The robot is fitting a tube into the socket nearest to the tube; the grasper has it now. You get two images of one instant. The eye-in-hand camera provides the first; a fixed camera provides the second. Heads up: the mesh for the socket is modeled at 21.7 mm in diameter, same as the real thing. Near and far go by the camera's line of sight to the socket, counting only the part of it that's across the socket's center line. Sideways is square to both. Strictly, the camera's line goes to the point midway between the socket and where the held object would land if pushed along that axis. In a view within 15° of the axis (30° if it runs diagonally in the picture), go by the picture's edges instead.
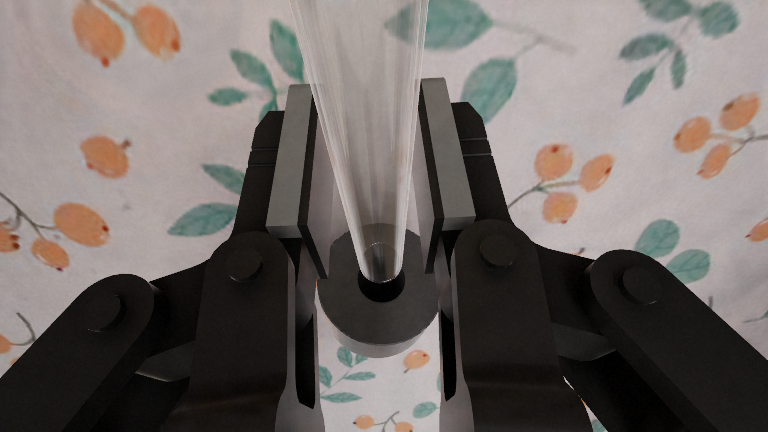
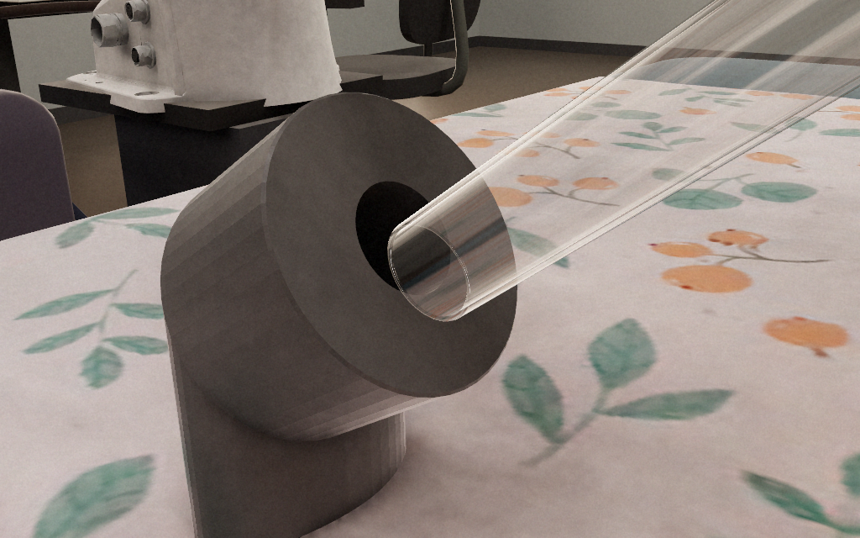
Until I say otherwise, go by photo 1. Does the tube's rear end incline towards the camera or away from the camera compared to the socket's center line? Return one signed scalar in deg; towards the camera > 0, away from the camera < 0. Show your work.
If it were straight, the tube would be seen about 22° from end-on
It's seen about 17° from end-on
Its rear end leans 22 - 17 = 5° towards the camera, so its leading end points away from the camera
Answer: +5
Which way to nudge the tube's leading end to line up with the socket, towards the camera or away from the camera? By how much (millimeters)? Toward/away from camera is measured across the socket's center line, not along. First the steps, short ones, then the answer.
Photo 1: leading end at (380, 262), socket at (381, 278)
Photo 2: leading end at (429, 271), socket at (404, 237)
Let g be the gap along the axis, d the offset away from photo 1's camera, and s the offset to the right in photo 1
s ≈ -1.6 mm
In photo 1 it looks 7.3 mm out along the axis: 0.33 g + 0.94 d + 0.01 s = 7.3
In photo 2 it looks 0.8 mm out along the axis: 0.72 g - 0.2 d - 0.66 s = 0.8
Solving: g = 1.6 mm, d = 7.2 mm
Answer: towards, 7.2 mm
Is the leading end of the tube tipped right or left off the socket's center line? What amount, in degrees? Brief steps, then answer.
Leading end at (380, 262)
50 mm back along its center line: (377, 218)
If it were straight, that would be at (389, 207)
The difference has a component of 10.1 px left
At about 2.97 px/mm, that's 10.1 / 2.97 = 3.4 mm
Its rear end leans asin(3.4 / 50) = 4° that way, so its leading end points right
Answer: right, 4°
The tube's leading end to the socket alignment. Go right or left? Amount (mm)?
right, 1.6 mm
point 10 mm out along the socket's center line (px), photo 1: (382, 271)
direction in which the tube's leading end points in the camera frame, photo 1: [0.02, 0.41, 0.91]
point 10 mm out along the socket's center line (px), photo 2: (441, 216)
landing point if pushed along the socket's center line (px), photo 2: (423, 274)
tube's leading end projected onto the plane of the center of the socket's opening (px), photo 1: (380, 263)
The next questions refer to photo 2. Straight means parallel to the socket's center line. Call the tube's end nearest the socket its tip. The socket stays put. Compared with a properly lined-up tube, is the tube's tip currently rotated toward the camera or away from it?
The tip is rotated 5° toward the camera.
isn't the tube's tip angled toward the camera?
yes
